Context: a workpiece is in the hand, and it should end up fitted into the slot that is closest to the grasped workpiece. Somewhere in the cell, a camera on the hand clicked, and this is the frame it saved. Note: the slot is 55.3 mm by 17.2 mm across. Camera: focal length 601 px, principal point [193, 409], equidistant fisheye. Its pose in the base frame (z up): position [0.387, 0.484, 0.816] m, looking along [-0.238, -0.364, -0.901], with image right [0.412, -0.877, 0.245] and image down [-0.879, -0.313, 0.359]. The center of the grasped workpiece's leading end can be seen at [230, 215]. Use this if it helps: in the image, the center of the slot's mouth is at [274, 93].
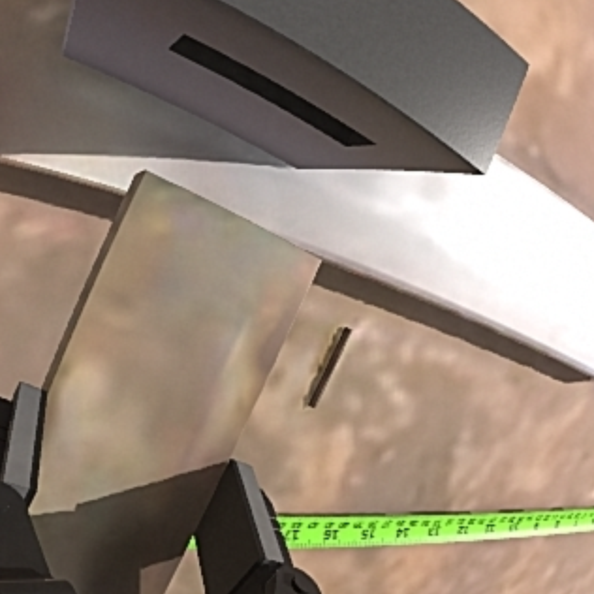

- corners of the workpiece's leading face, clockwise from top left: [134, 174], [145, 169], [322, 259], [301, 257]
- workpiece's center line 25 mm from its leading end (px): [190, 308]
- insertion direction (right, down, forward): [0.41, -0.88, -0.24]
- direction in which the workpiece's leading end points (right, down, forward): [0.40, -0.90, -0.15]
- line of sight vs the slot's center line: 73.2 degrees
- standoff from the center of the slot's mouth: 33.3 mm
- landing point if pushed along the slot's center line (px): [286, 99]
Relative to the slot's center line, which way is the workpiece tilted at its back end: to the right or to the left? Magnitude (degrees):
0.8 degrees right
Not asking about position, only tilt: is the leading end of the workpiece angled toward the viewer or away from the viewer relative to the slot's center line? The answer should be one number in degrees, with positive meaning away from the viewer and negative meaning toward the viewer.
5.3
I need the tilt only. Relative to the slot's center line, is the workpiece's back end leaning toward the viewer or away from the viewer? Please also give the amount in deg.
5.3 degrees toward
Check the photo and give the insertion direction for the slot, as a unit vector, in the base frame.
[1.00, 0.00, 0.00]
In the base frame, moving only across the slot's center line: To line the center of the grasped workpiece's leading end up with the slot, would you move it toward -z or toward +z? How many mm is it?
0.8 mm -z
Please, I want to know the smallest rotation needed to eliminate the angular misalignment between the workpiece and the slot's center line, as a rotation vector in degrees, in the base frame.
[0, -5, 1]
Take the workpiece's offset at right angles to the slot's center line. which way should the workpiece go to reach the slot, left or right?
left
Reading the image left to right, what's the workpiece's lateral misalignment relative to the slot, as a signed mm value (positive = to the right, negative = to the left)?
+3.3 mm
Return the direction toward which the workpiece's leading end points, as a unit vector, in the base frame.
[1.00, -0.01, -0.09]
